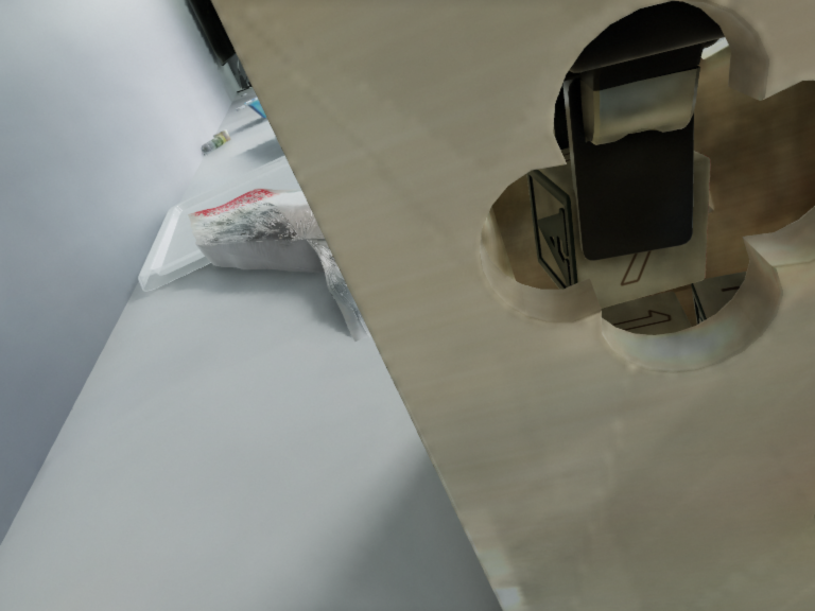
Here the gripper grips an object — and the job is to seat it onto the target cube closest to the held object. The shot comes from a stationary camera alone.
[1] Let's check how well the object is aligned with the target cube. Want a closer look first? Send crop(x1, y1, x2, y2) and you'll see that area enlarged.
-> crop(420, 130, 740, 450)
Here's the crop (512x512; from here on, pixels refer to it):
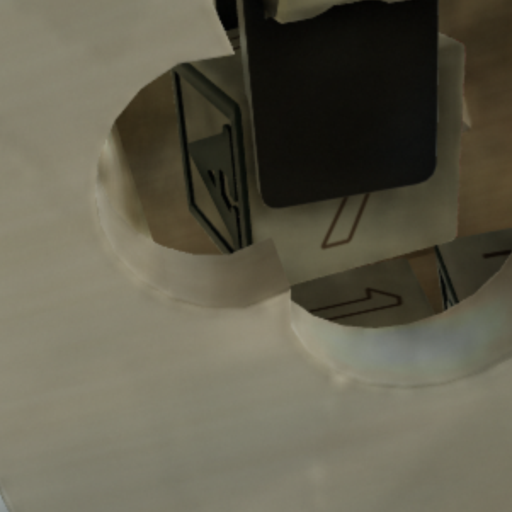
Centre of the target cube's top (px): [334, 320]
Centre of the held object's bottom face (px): [311, 225]
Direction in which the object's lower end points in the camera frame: [0.23, 0.83, 0.51]
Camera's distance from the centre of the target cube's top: 16.2 cm
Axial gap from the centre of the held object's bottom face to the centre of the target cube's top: 19 mm
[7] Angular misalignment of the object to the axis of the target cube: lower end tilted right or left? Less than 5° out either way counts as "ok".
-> Left
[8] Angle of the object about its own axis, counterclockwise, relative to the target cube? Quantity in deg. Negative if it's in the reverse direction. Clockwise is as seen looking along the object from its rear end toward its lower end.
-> 16
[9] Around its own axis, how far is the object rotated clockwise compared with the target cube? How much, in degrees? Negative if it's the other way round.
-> -16
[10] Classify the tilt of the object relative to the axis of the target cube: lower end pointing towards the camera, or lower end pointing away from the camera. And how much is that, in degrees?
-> 1° away
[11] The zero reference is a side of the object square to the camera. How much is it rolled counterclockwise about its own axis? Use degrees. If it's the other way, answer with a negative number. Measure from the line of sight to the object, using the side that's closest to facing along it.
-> 24
